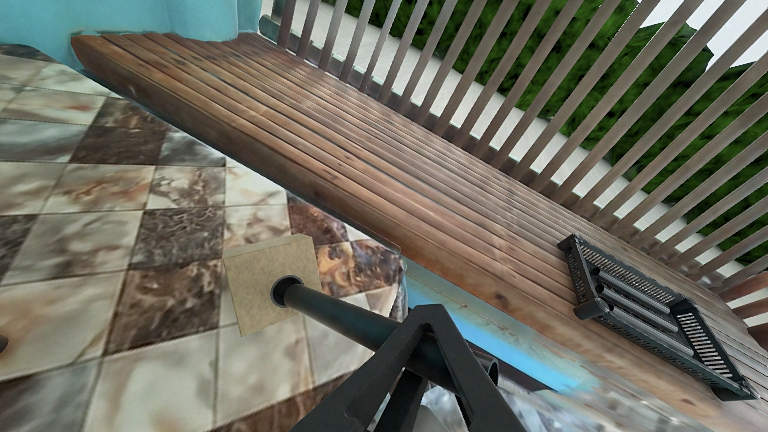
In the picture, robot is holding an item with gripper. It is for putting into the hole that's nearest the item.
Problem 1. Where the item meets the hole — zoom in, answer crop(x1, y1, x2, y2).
crop(250, 240, 350, 340)
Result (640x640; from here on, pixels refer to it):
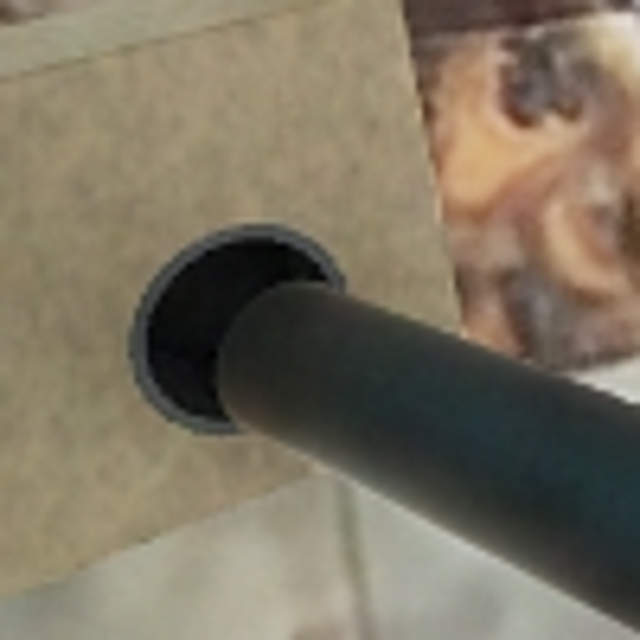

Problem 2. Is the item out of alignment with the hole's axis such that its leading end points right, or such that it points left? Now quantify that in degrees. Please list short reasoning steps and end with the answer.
Leading end at (286, 355)
50 mm back along its center line: (554, 475)
If it were straight, that would be at (417, 516)
The difference has a component of 148.4 px right
At about 10.61 px/mm, that's 148.4 / 10.61 = 14.0 mm
Its tail end leans asin(14.0 / 50) = 16° that way, so its leading end points left
Answer: left, 16°

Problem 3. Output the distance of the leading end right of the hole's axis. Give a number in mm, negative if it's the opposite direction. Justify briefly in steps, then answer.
Leading end at (286, 355), hole at (243, 329)
Gap along the axis ≈ 5.2 mm
Pushed straight in, it lands at (276, 343)
Its miss has a component of 33.0 px right
Scale that way ≈ 8.86 px/mm
Offset = 33.0 / 8.86 = 3.7 mm
Answer: 3.7
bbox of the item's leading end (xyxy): [214, 279, 353, 432]
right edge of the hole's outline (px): (337, 313)
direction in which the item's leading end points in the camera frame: [-0.76, -0.02, 0.65]
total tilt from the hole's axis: 16°
